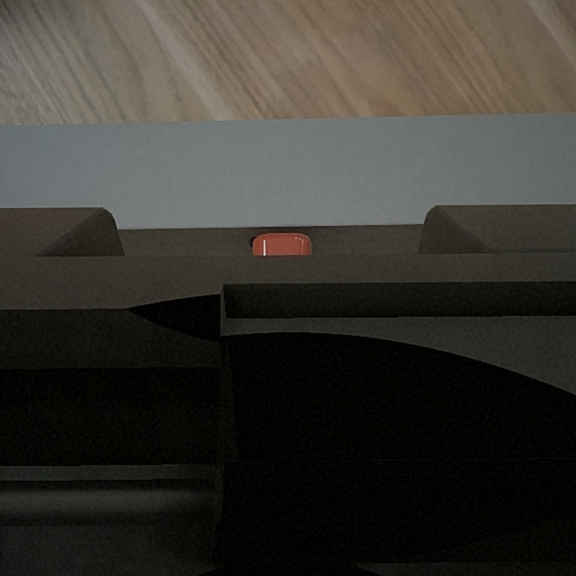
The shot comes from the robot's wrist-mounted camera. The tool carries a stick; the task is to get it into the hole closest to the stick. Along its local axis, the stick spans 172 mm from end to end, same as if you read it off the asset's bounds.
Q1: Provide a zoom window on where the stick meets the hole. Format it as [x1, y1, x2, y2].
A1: [180, 180, 320, 320]
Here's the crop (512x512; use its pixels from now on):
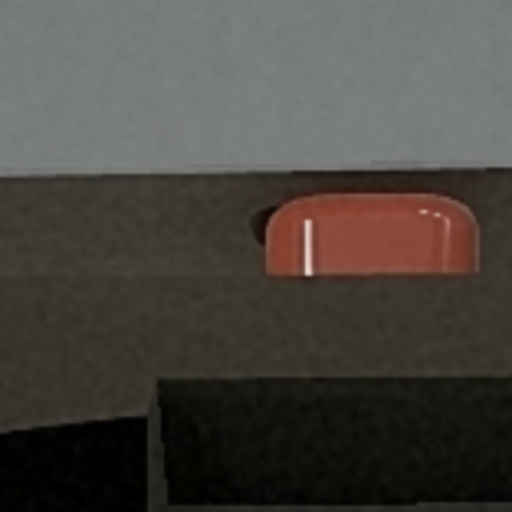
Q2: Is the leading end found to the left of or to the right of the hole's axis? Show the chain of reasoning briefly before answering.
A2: Leading end at [372, 204], hole at [356, 229]
Gap along the axis ≈ 1.8 mm
Pushed straight in, it lands at [372, 187]
Its miss has a component of 16.6 px right
Scale that way ≈ 9.99 px/mm
Offset = 16.6 / 9.99 = 1.7 mm
Answer: Right
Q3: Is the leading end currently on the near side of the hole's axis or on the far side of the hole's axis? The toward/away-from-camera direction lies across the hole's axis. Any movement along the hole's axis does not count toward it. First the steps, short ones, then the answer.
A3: Leading end at [372, 204], hole at [356, 229]
Gap along the axis ≈ 1.8 mm
Pushed straight in, it lands at [372, 187]
Its miss has a component of 42.0 px to the near side
Scale that way ≈ 3.74 px/mm
Offset = 42.0 / 3.74 = 11.2 mm
Answer: Near side
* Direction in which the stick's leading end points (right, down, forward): [-0.01, -0.96, 0.26]
